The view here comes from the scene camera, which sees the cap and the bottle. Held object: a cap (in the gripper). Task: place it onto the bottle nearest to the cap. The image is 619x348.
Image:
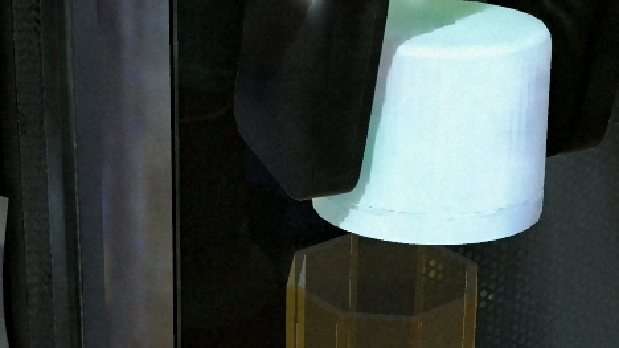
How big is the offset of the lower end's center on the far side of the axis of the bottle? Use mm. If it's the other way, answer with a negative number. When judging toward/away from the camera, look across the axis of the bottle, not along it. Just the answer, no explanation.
6.7
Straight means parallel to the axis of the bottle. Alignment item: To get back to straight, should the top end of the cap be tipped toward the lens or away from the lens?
The top end should be tipped 5° toward the lens.
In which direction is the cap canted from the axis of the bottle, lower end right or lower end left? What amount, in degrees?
0 deg
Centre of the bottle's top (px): (382, 274)
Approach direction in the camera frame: [0.01, 0.92, 0.38]
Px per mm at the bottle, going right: 7.8
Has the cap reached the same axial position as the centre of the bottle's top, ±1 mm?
No
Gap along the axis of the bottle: 7.1 mm
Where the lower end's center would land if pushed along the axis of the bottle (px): (423, 253)
